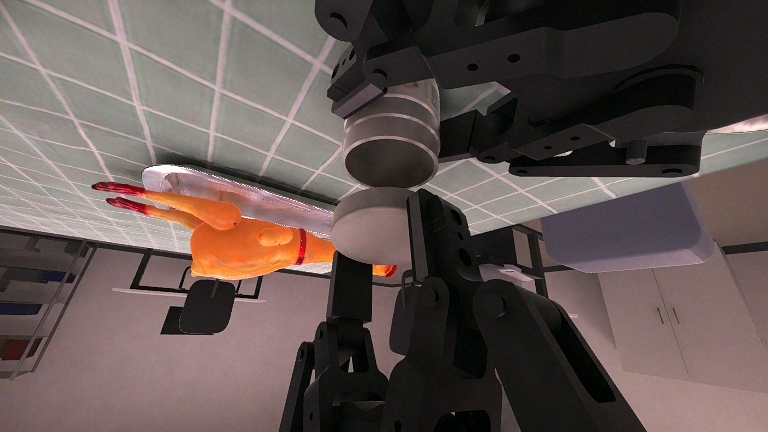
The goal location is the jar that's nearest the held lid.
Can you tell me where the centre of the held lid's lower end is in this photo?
x=386, y=222

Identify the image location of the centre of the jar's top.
x=389, y=168

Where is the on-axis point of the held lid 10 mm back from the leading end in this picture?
x=386, y=239

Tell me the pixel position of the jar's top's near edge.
x=391, y=135

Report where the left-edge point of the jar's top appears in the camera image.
x=341, y=165

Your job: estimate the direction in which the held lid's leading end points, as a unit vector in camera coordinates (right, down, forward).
[0.01, -0.80, 0.59]

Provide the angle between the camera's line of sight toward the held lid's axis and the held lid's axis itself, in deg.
55

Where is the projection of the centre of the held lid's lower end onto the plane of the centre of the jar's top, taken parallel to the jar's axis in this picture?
x=388, y=185

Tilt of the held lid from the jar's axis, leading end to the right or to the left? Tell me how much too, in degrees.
3° left

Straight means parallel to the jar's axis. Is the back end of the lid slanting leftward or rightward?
It slants rightward.

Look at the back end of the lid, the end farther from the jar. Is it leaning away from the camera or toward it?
Toward it

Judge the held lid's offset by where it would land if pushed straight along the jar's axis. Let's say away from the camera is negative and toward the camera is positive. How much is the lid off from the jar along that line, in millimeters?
-16.3 mm

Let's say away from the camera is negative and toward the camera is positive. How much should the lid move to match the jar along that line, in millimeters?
+16.3 mm
